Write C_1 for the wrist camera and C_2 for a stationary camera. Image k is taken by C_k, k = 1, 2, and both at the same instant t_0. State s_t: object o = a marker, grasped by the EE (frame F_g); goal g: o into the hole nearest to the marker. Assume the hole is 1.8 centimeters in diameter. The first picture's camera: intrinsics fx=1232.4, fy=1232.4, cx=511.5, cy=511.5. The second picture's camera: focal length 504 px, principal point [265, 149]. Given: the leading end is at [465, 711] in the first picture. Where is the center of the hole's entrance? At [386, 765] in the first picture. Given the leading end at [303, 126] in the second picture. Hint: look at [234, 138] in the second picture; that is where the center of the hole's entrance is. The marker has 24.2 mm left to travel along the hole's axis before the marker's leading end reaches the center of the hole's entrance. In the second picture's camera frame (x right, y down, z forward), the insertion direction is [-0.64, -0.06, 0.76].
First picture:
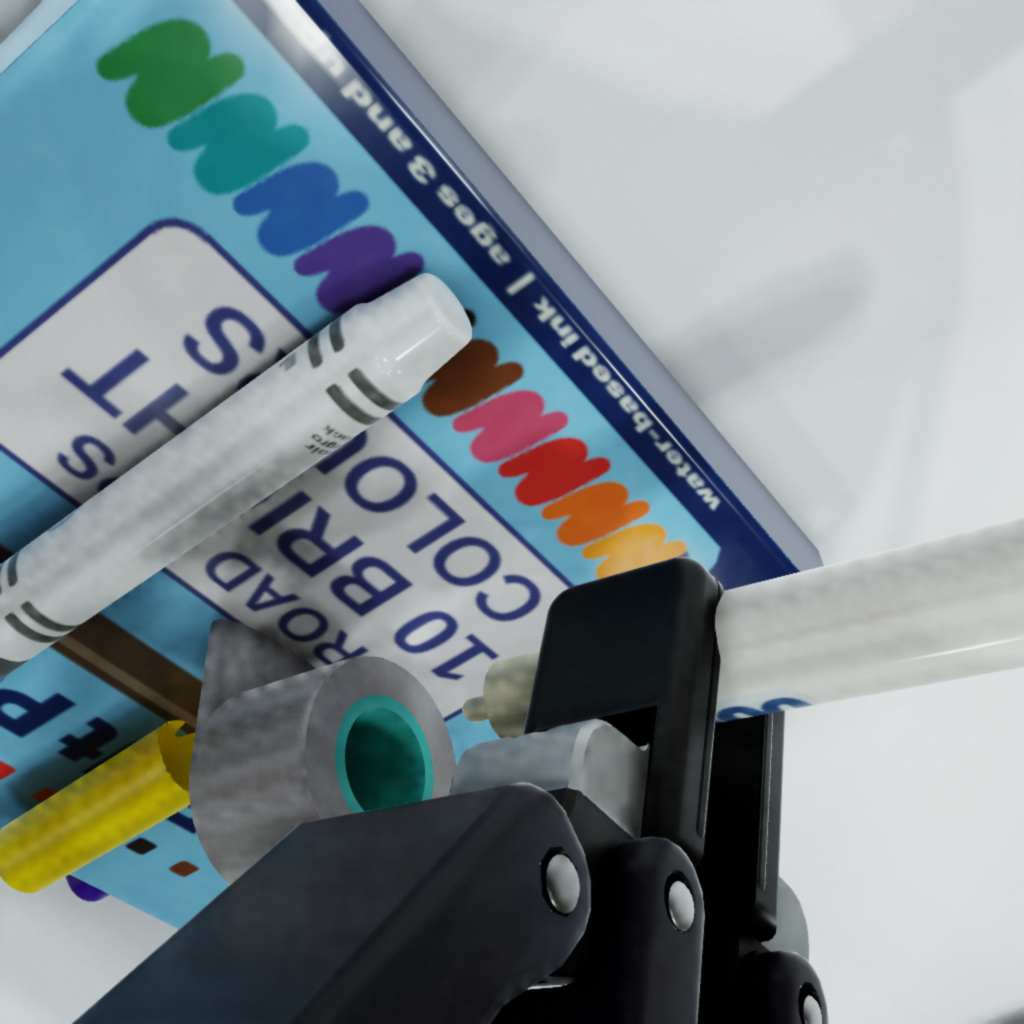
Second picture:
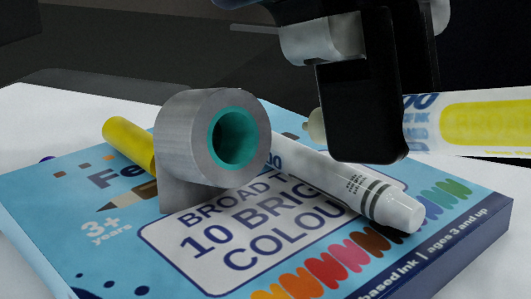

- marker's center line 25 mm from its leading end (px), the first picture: [618, 678]
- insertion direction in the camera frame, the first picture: [-0.79, 0.29, 0.54]
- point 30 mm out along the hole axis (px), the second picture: [294, 142]
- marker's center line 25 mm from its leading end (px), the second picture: [365, 125]
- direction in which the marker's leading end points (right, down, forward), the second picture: [-0.63, -0.02, 0.78]
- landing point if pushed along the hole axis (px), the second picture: [255, 124]
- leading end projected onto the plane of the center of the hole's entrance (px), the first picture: [338, 745]
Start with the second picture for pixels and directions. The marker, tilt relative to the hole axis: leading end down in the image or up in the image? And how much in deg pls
2° down
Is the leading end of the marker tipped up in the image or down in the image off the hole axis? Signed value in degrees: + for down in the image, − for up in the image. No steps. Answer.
2
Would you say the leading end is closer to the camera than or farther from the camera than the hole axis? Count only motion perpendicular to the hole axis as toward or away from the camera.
farther
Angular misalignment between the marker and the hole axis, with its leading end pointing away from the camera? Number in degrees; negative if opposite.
1
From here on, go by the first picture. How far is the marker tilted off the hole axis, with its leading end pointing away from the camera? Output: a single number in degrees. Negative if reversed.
1
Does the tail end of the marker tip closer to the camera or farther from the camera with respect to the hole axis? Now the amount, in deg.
1° closer
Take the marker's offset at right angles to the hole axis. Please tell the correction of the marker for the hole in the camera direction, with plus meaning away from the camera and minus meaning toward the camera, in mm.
+9 mm
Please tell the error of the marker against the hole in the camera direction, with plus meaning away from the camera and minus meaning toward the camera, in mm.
-9 mm
